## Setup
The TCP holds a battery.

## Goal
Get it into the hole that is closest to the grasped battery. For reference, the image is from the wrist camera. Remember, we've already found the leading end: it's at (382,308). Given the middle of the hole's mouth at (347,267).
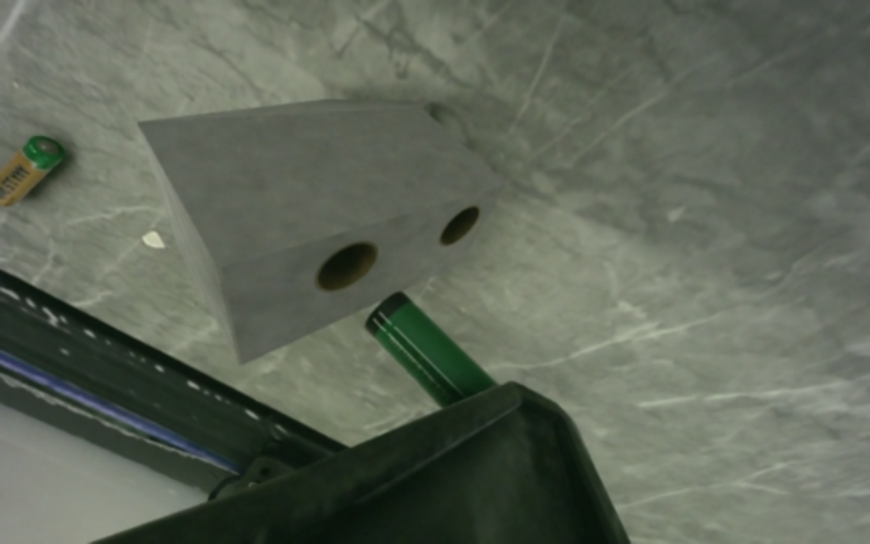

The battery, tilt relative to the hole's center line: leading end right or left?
left
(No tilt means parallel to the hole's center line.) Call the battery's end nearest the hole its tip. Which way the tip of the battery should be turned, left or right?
It should be turned to the right.
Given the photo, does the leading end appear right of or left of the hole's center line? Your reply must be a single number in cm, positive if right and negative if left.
0.05
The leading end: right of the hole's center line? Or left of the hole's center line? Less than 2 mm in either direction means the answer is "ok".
ok
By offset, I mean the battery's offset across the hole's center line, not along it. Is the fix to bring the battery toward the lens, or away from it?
Toward the lens, 7.2 mm.
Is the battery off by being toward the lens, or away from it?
Away from the lens, 7.2 mm.
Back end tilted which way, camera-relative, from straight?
Away from the camera.
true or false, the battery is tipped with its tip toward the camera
true
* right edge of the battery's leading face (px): (401,290)
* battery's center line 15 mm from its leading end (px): (438,364)
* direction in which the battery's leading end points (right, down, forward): [-0.72, -0.66, 0.22]
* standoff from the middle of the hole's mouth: 0.75 cm
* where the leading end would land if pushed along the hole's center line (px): (361,280)
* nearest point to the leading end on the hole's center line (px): (370,298)
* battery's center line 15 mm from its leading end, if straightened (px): (429,371)
